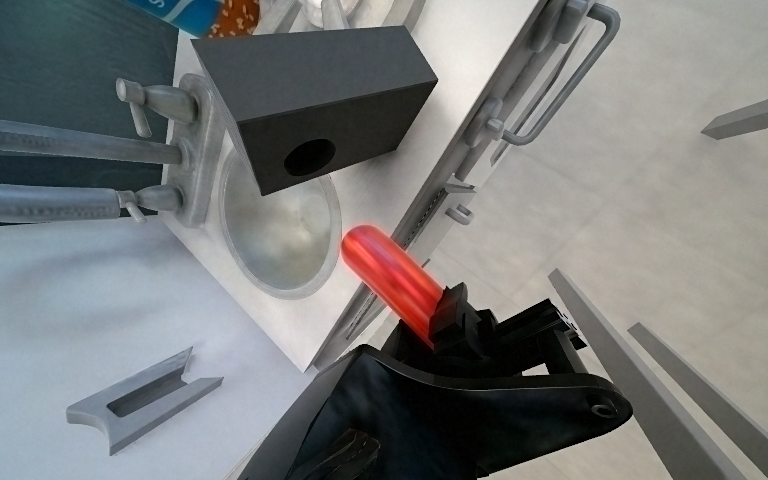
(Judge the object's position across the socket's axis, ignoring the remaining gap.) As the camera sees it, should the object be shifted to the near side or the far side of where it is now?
the near side
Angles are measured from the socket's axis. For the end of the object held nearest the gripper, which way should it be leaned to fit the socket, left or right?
left
